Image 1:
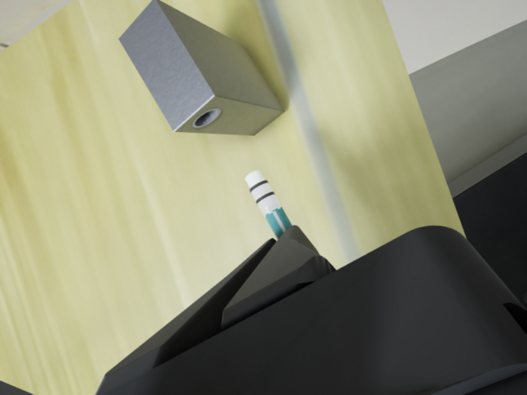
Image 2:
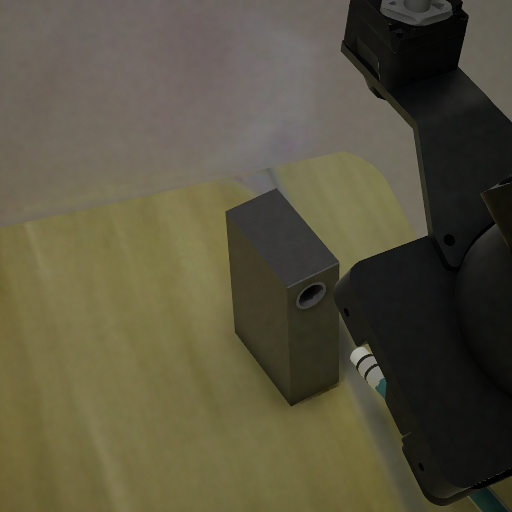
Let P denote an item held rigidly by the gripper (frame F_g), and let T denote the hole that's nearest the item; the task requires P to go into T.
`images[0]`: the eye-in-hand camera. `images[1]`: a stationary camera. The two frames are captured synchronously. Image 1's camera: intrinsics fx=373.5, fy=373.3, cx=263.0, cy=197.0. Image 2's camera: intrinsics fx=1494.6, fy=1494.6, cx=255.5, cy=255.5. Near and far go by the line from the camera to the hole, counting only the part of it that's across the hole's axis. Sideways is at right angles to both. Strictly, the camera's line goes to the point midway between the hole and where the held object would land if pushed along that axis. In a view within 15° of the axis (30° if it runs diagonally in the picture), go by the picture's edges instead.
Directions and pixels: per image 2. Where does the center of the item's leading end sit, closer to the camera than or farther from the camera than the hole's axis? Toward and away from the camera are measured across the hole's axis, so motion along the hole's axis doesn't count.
Farther

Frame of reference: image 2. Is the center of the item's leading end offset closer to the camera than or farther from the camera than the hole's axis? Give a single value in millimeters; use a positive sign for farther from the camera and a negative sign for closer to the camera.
+5.2

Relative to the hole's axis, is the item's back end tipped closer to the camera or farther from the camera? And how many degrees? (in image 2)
5° closer

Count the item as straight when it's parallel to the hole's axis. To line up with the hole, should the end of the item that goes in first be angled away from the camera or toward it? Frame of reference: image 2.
toward
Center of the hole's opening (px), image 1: (206, 118)
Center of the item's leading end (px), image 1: (251, 173)
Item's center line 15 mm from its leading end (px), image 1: (270, 207)
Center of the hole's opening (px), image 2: (311, 295)
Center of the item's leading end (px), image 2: (357, 353)
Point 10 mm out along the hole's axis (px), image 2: (326, 314)
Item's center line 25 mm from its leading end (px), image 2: (398, 399)
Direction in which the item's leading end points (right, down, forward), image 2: [-0.50, -0.58, 0.64]
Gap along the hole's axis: 27.0 mm
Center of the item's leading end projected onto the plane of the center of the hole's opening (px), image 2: (315, 302)
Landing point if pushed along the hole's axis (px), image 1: (216, 116)

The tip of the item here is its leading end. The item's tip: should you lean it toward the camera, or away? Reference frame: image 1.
toward

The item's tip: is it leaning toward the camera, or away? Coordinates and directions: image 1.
away
